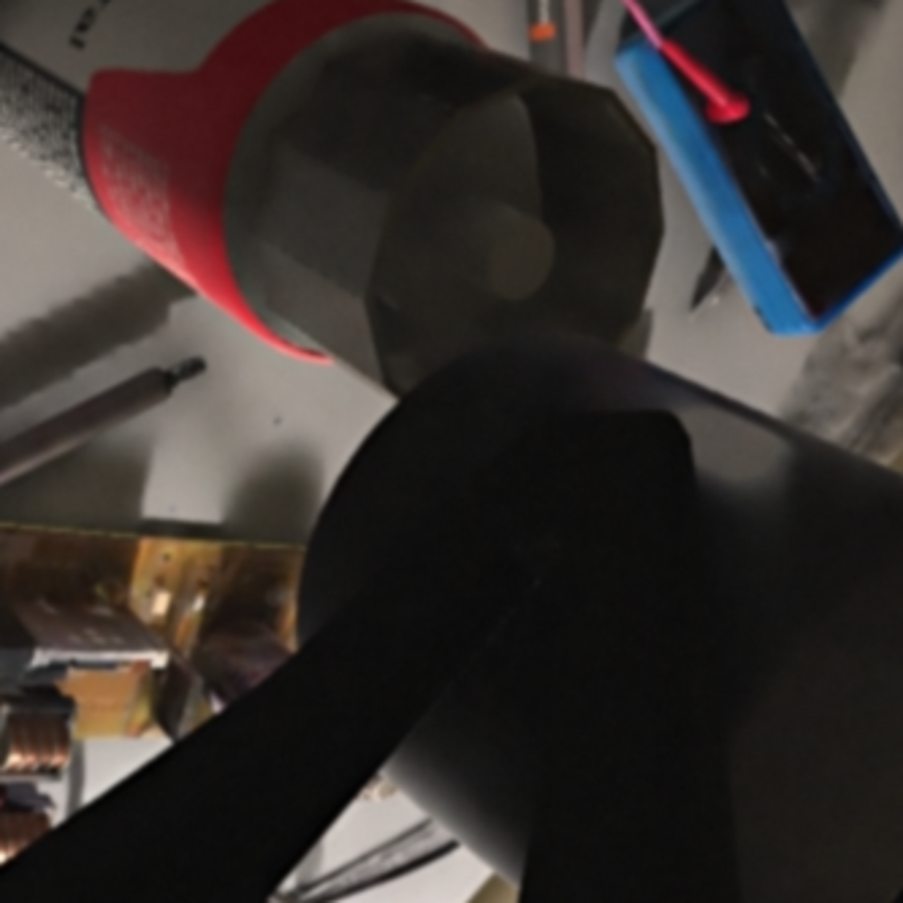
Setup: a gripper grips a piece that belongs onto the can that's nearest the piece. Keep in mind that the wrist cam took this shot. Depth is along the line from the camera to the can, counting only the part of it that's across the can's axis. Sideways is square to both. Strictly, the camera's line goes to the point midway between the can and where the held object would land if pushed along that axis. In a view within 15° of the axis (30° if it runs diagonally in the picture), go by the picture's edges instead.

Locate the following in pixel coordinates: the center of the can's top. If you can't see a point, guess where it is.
(528, 262)
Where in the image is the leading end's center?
(505, 562)
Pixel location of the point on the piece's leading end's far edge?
(640, 622)
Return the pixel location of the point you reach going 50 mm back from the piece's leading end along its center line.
(858, 775)
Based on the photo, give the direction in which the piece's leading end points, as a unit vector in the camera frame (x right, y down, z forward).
[-0.67, -0.21, 0.72]
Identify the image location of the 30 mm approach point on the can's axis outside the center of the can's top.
(703, 347)
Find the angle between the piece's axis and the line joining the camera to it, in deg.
47.3°
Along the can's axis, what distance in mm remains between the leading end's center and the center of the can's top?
22.2 mm
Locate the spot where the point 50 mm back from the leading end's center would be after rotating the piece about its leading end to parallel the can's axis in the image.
(856, 800)
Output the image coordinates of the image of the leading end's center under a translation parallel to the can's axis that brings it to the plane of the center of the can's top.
(391, 479)
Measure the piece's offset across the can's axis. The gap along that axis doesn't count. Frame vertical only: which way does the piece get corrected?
Toward the top
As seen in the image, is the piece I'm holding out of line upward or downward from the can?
downward
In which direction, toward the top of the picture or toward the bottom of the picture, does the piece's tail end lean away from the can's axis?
Up
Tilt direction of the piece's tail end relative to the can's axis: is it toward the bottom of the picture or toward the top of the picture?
Up
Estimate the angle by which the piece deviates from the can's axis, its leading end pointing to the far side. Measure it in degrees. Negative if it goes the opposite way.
+2.7
